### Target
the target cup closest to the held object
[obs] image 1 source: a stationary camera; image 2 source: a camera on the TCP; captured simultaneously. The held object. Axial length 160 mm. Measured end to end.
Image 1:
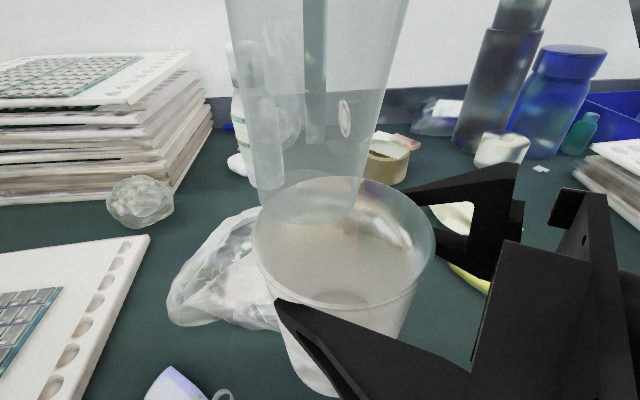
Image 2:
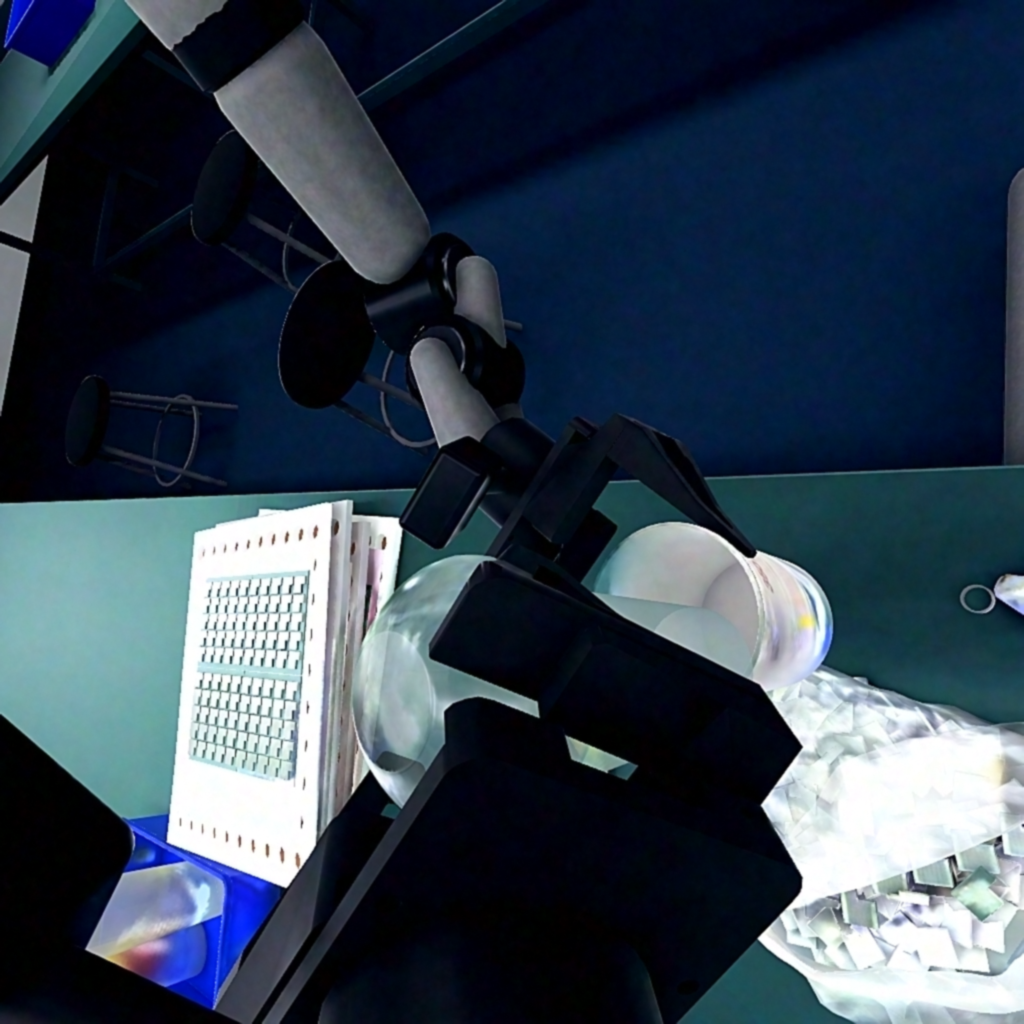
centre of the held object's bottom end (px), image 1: (307, 193)
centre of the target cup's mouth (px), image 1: (341, 225)
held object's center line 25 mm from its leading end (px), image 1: (309, 151)
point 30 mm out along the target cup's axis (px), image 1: (342, 174)
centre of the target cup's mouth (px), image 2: (667, 616)
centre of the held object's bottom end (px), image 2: (696, 667)
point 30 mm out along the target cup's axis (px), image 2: (635, 614)
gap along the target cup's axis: 0.0043 m
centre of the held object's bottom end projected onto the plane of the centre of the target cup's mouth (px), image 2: (700, 666)
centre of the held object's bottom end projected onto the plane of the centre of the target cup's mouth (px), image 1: (308, 199)
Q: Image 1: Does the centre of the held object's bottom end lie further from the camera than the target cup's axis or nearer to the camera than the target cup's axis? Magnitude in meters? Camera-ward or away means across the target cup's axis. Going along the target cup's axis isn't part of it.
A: 0.0208 m further
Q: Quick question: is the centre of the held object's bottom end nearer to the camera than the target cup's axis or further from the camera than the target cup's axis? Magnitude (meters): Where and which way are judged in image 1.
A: 0.0208 m further
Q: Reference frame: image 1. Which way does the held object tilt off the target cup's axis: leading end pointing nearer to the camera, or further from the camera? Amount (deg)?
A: 2° nearer
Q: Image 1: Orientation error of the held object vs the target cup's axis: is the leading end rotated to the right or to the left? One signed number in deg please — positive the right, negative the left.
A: -6
